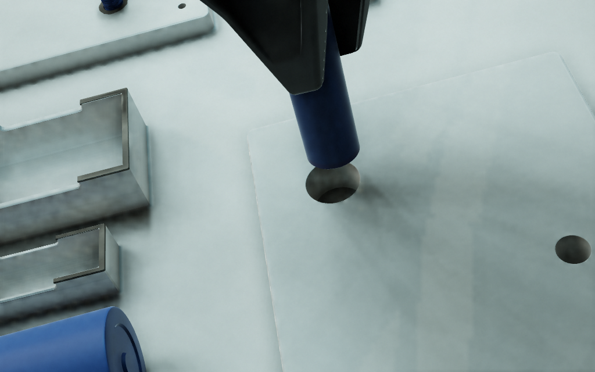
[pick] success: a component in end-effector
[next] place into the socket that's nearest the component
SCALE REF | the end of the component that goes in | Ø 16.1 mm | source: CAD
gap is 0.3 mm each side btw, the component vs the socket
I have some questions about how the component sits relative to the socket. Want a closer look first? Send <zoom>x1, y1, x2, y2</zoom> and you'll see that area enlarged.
<zoom>210, 30, 420, 240</zoom>
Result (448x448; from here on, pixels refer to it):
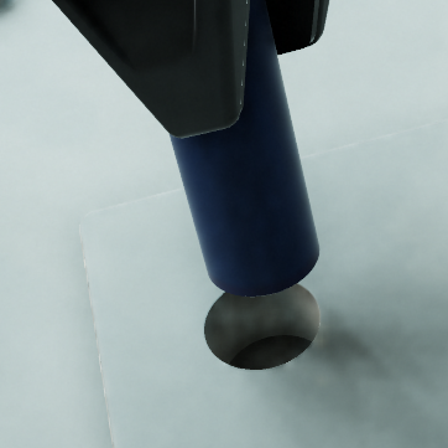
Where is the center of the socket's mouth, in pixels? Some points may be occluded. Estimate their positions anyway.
x=261, y=322
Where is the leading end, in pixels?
x=263, y=260
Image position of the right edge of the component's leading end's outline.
x=319, y=245
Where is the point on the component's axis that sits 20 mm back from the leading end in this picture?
x=235, y=146
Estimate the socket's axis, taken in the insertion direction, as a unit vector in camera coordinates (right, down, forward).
[0.20, 0.62, 0.76]
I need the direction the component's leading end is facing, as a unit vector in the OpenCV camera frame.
[0.22, 0.72, 0.65]
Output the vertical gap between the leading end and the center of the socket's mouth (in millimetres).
11.1 mm
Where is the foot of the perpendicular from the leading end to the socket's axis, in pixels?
x=248, y=272
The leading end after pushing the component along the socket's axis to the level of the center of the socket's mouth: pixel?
x=276, y=310
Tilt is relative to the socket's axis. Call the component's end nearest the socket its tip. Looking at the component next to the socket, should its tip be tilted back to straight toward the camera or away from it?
Its tip should be tilted back away from the camera.
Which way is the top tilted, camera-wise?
Away from the camera.
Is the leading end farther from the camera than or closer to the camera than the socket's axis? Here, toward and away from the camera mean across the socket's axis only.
farther
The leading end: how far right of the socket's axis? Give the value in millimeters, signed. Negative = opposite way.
2.5
